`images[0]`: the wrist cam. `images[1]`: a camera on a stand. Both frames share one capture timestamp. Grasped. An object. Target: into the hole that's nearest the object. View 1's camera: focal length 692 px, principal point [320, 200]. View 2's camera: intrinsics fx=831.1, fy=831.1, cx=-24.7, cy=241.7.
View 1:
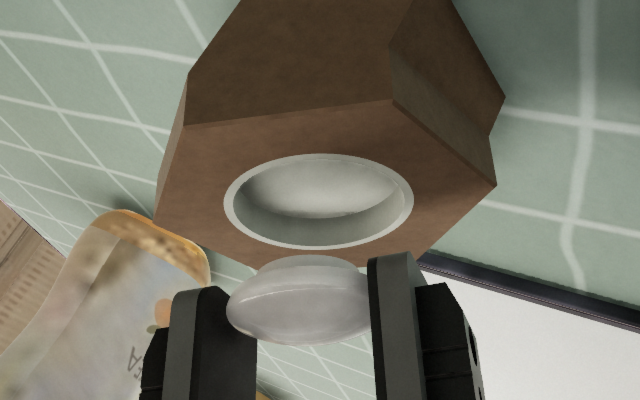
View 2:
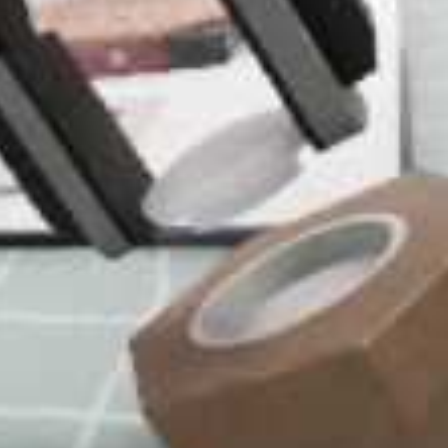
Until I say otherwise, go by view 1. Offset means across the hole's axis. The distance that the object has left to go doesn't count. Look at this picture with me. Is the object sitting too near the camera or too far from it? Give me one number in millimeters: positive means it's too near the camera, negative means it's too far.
+1.7 mm
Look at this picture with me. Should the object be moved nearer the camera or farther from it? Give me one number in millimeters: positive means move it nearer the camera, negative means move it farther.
-1.7 mm
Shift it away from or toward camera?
Away
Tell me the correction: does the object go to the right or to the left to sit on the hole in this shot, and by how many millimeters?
To the right, 2.3 millimeters
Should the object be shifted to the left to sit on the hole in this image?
No
